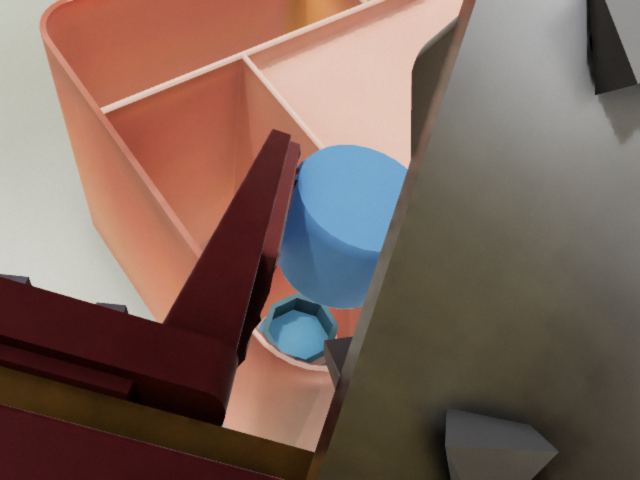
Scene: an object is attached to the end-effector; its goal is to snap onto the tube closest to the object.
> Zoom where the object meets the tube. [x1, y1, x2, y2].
[120, 120, 470, 470]
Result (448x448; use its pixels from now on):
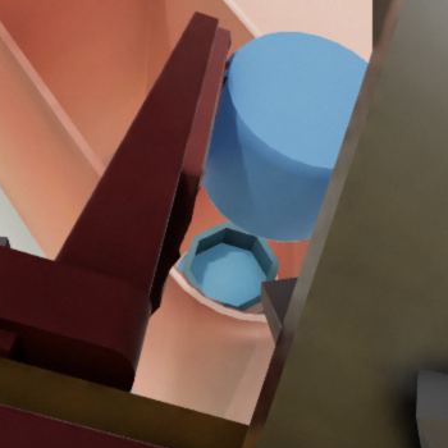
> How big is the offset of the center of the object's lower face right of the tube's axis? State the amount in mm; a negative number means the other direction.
1.6
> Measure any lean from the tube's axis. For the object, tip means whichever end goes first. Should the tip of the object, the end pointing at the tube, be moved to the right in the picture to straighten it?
Yes
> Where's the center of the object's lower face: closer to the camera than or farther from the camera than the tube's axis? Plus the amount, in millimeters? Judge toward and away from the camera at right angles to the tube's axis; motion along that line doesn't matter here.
2.4 mm closer
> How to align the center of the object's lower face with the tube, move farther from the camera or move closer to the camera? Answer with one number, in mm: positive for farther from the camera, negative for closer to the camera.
2.4
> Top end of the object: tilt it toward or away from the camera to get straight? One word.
toward
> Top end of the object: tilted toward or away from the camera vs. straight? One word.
away
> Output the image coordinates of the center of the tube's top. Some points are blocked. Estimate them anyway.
[232, 266]
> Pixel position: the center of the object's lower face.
[272, 179]
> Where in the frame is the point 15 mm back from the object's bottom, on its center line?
[301, 121]
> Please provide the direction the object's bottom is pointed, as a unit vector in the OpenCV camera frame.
[-0.28, 0.60, 0.75]
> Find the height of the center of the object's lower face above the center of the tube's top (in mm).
43.8
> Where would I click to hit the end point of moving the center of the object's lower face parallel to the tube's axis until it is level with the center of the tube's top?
[235, 278]
